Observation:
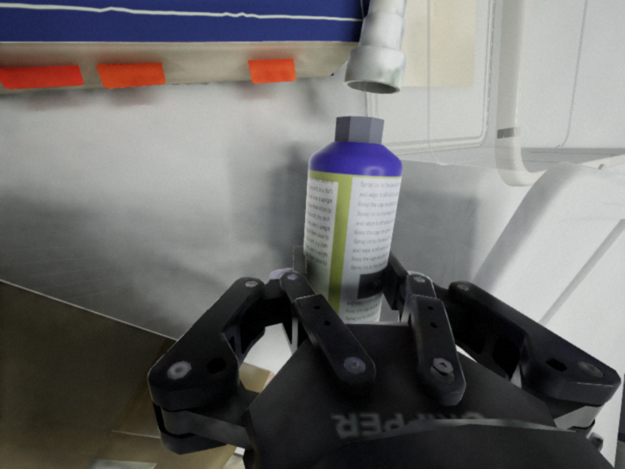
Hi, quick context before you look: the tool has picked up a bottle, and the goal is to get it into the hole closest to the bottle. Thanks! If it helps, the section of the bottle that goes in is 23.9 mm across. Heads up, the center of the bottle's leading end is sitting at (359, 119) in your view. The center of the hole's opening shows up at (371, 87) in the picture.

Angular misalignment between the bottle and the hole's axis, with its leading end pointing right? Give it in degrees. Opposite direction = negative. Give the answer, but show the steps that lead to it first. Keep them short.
Leading end at (359, 119)
50 mm back along its center line: (349, 213)
If it were straight, that would be at (342, 212)
The difference has a component of 7.1 px right
At about 1.73 px/mm, that's 7.1 / 1.73 = 4.1 mm
Its rear end leans asin(4.1 / 50) = 5° that way, so its leading end points left
Final answer: -5
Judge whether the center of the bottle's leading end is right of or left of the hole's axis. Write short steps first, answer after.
Leading end at (359, 119), hole at (371, 87)
Gap along the axis ≈ 17.8 mm
Pushed straight in, it lands at (366, 81)
Its miss has a component of 6.1 px left
Scale that way ≈ 1.94 px/mm
Offset = 6.1 / 1.94 = 3.1 mm
Final answer: Left
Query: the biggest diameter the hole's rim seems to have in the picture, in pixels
50 px
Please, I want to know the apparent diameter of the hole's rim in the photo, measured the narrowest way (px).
10 px
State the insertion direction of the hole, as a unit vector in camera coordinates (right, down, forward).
[0.14, -0.93, -0.34]
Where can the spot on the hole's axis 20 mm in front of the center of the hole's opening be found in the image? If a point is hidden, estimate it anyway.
(364, 126)
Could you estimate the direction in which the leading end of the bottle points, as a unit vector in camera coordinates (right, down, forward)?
[0.06, -0.95, -0.30]
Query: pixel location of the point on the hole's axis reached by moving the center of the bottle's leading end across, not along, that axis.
(365, 122)
